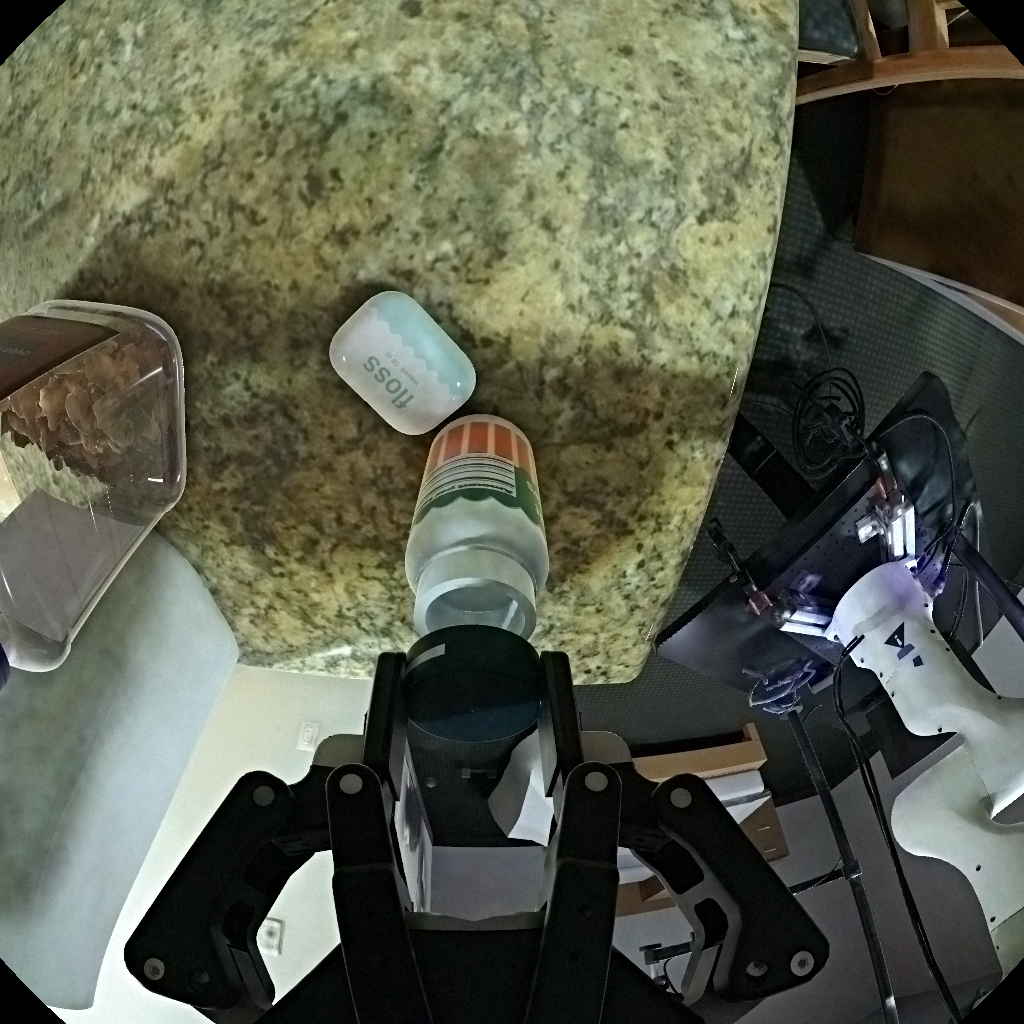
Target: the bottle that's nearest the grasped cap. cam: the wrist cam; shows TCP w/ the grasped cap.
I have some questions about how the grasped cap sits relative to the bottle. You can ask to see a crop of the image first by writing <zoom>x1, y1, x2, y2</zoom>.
<zoom>350, 540, 550, 740</zoom>
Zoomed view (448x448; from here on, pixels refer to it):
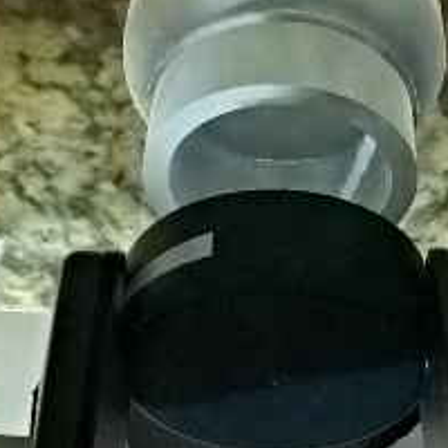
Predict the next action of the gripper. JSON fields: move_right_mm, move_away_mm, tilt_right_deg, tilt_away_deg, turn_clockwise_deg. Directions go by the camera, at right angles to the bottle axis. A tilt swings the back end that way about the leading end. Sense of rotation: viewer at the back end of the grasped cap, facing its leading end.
{"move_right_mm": 0.4, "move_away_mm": -4.6, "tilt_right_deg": -1, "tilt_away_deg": 2, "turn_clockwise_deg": 0}
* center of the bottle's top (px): (279, 185)
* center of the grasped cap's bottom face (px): (274, 290)
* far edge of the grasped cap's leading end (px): (274, 374)
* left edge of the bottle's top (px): (140, 180)
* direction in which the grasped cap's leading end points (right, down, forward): [-0.06, -0.54, 0.84]
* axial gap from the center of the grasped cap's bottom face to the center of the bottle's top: 14.7 mm
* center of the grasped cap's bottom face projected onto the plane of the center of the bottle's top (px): (276, 206)
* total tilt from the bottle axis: 2 degrees
